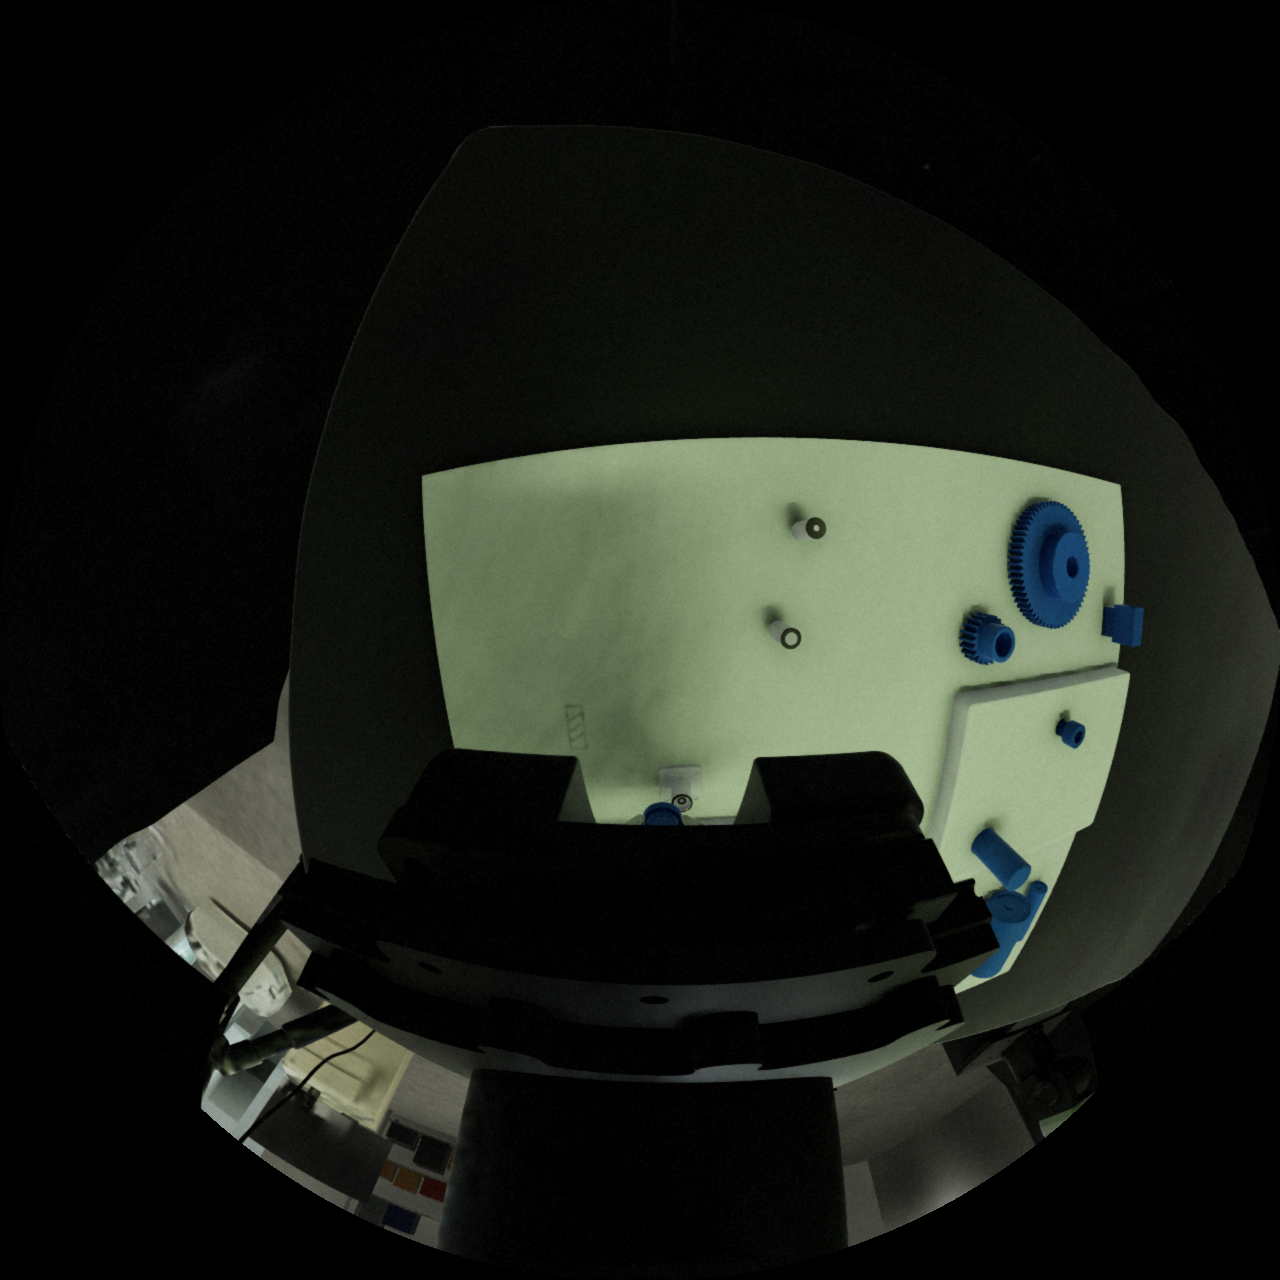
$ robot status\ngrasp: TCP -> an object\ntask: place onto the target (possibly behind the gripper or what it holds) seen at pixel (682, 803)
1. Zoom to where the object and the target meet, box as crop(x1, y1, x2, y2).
crop(590, 750, 690, 850)
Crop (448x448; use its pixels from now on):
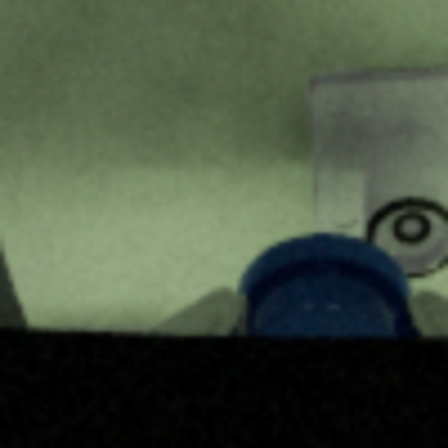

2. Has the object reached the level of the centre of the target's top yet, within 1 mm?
no

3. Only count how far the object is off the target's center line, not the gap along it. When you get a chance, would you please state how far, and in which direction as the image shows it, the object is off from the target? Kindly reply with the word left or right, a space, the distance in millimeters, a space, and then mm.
left 8 mm

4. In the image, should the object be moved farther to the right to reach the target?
Yes
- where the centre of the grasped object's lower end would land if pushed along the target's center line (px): [324, 242]
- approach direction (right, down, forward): [0.05, -0.18, 0.98]
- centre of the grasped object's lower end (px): [324, 296]
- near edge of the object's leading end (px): [321, 228]
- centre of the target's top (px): [412, 241]
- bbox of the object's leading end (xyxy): [236, 229, 412, 359]
